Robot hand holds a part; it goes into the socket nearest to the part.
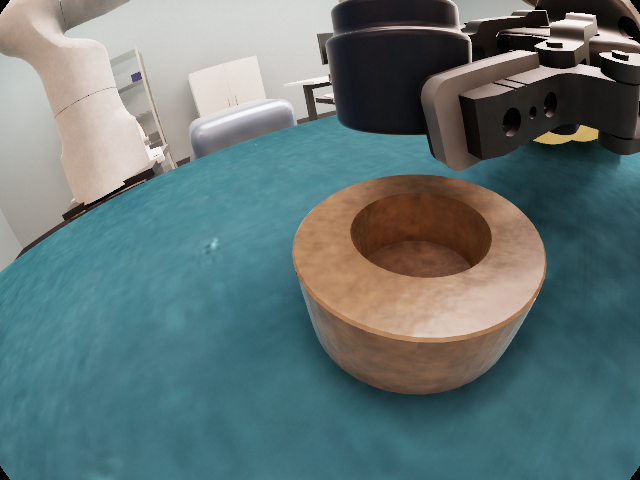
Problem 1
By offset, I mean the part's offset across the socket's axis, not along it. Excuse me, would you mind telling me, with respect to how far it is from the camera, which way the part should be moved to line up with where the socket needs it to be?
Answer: Nearer the camera
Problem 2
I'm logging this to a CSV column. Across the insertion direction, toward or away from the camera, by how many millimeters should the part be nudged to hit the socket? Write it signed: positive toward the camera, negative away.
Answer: 18
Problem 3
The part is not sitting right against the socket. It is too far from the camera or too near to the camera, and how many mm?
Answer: Too far from the camera, by 18 mm.
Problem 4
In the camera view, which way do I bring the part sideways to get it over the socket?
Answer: To the right
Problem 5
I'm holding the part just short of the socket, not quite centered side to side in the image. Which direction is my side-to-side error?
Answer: Leftward.
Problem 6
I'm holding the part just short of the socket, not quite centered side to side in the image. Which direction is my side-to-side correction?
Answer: Rightward.
